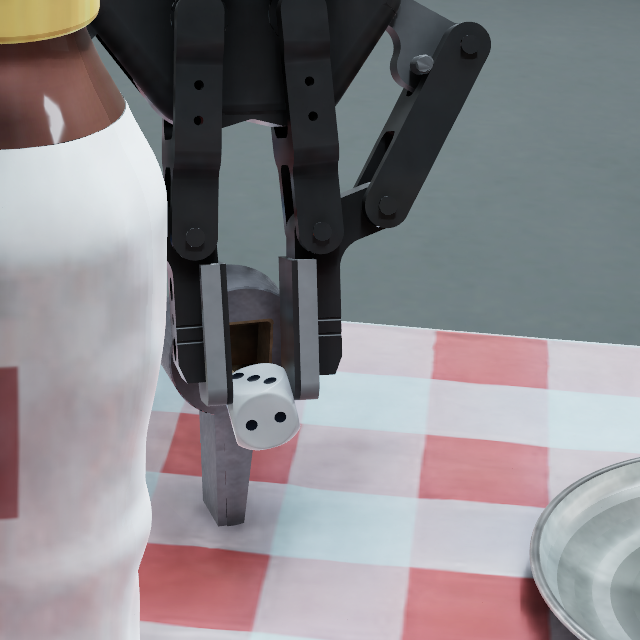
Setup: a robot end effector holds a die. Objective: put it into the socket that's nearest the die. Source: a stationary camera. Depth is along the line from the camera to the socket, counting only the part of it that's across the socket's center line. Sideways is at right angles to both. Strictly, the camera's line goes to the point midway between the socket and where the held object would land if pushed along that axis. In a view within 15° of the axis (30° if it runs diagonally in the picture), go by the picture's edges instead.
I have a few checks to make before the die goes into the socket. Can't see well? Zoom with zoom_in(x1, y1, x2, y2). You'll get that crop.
zoom_in(110, 240, 300, 430)
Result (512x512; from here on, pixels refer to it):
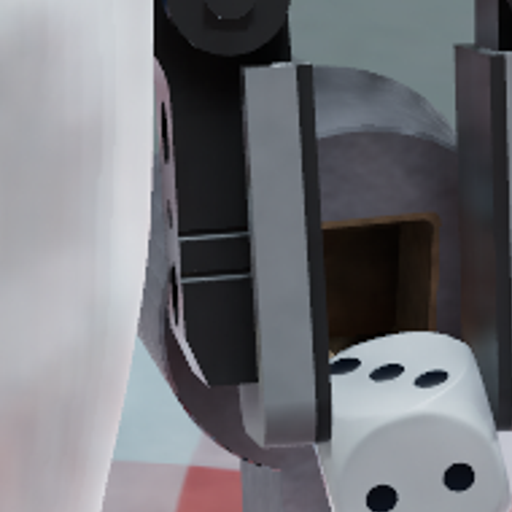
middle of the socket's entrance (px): [347, 305]
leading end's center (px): [393, 410]
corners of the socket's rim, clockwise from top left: [266, 234], [433, 217], [426, 373], [261, 392]
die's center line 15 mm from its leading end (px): [416, 476]
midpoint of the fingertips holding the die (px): [399, 353]
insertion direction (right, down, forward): [-0.34, -0.41, 0.85]
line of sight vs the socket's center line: 32°
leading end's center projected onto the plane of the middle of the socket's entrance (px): [323, 309]
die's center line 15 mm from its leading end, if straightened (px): [440, 477]
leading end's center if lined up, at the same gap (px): [418, 405]
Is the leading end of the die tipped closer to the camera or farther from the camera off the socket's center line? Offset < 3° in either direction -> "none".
farther
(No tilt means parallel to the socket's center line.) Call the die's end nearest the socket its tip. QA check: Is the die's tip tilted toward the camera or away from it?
The tip is tilted 6° away from the camera.
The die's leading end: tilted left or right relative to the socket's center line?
right
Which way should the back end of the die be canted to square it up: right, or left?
It should be canted right.
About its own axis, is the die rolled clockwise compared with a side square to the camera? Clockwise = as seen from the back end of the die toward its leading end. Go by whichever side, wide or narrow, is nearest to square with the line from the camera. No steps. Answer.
yes
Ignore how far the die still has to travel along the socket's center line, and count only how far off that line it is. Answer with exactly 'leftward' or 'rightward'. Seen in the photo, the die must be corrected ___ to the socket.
rightward
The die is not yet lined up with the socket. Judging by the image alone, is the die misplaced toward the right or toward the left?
Toward the left
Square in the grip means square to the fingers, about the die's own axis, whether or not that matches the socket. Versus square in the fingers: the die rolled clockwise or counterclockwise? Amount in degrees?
counterclockwise, 13°
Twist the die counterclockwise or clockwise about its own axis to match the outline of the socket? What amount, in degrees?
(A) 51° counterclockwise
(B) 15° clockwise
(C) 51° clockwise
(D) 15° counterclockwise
B
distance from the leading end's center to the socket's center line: 3 mm
